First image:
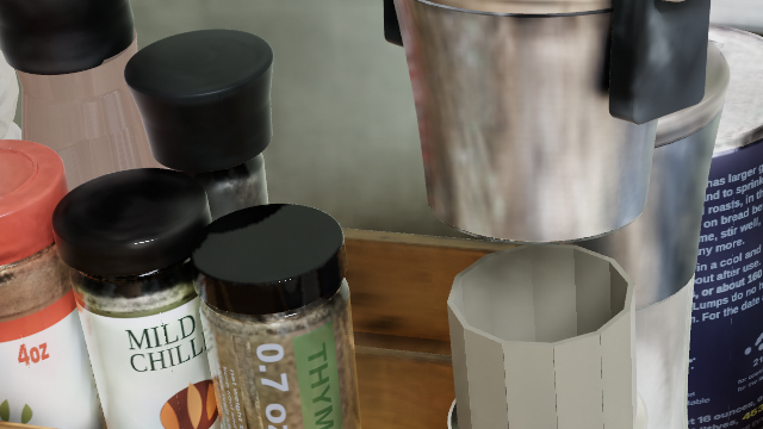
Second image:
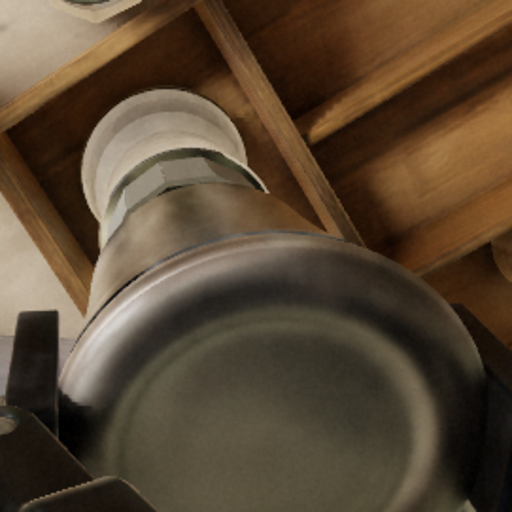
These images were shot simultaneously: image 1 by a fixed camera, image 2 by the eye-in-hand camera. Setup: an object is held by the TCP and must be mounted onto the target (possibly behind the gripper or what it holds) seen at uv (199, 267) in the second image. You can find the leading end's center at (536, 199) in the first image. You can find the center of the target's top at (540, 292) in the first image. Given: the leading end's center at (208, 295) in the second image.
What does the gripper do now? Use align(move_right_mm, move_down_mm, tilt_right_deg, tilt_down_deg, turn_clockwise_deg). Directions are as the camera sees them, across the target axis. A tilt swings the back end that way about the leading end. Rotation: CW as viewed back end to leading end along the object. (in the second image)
align(0.4, 0.1, -3, -7, 0)
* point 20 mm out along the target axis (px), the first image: (536, 218)
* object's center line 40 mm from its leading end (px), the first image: (536, 26)
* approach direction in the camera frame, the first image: [0.09, 0.86, 0.51]
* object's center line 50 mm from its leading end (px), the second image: (255, 416)
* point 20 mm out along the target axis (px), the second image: (208, 289)
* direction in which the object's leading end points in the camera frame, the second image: [0.00, -0.37, 0.93]
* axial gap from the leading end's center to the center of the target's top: 25 mm
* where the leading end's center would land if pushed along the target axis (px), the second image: (197, 267)
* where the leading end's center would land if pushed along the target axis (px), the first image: (541, 293)
